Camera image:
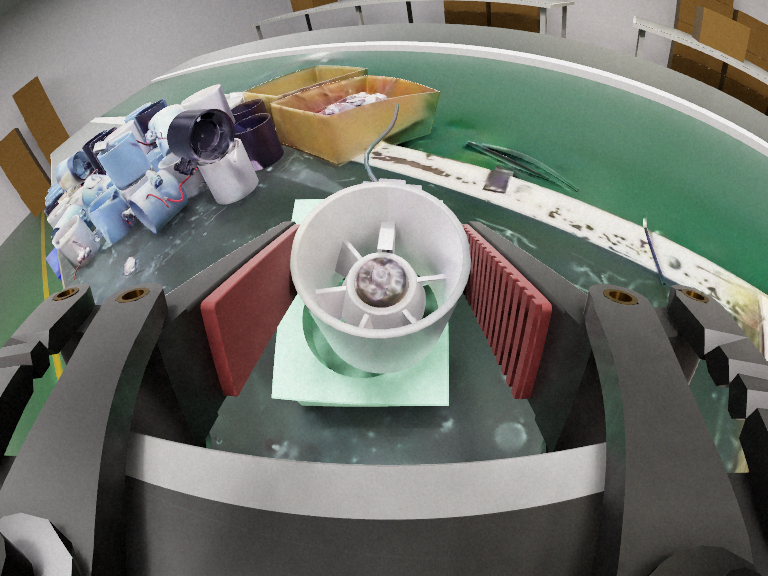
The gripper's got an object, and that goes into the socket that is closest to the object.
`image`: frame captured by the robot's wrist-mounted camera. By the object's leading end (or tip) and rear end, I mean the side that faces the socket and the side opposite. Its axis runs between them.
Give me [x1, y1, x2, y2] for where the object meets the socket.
[190, 140, 490, 440]
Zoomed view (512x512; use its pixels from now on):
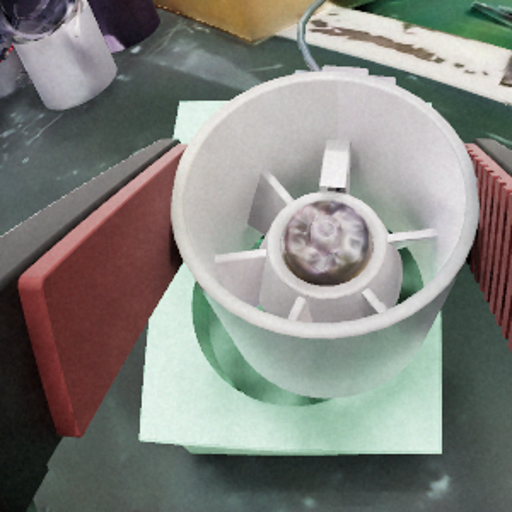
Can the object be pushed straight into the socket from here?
No. Swing the object's rear end 6° down in the image, pivoting on its leading end. Move the object 9.9 mm left and 0.5 mm down in the image. Then guide it straight in.
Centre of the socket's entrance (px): (293, 301)
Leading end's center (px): (329, 295)
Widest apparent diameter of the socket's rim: 207 px
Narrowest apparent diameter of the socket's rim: 199 px
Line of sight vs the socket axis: 15°
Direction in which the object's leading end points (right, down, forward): [0.01, 0.42, 0.91]
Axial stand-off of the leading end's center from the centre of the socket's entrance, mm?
Unclear when looking along the axis: roughly 0 to 14 mm. A look from the side would settle it.
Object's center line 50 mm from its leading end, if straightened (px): (323, 226)
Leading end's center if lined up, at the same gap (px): (291, 297)
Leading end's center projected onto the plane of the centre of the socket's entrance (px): (329, 299)
